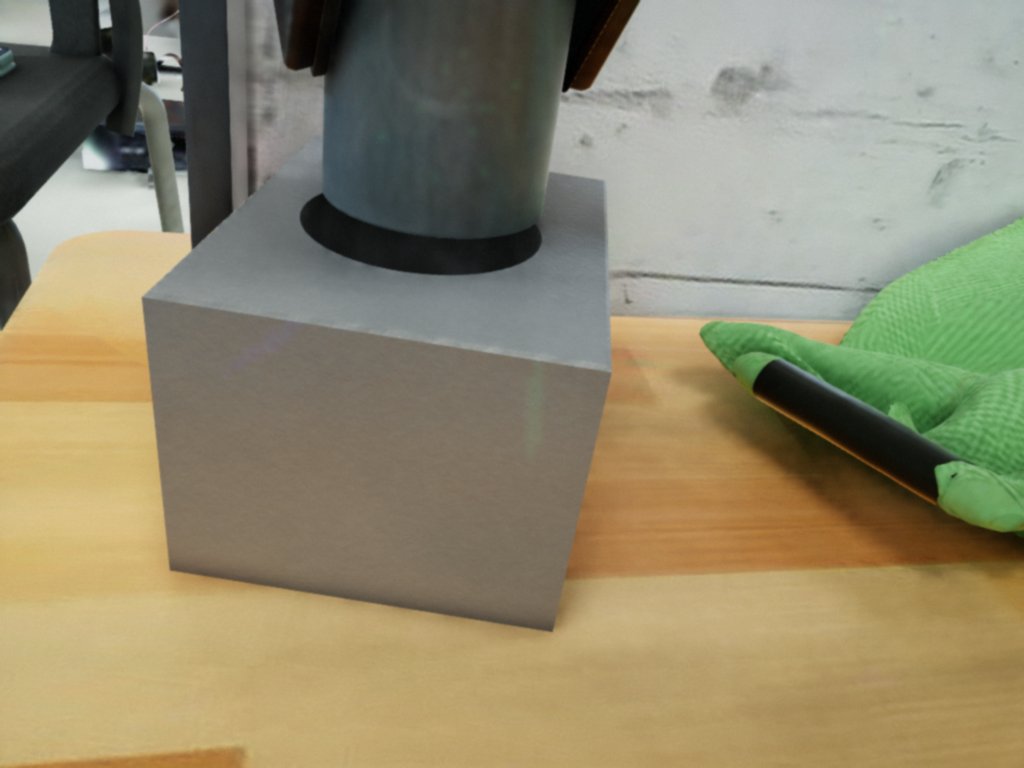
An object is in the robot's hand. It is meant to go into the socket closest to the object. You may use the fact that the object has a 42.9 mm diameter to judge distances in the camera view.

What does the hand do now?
Move the object 1.6 mm left and 9.1 mm closer to the camera. Then guide it straight in.
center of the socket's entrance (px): (423, 223)
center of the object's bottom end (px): (433, 197)
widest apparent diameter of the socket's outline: 243 px
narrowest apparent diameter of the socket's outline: 90 px
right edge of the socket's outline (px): (541, 236)
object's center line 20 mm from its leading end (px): (443, 92)
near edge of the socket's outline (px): (418, 273)
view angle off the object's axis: 71°
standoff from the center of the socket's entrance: 1.9 mm
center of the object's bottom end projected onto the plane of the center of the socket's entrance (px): (433, 207)
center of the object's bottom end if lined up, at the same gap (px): (424, 213)
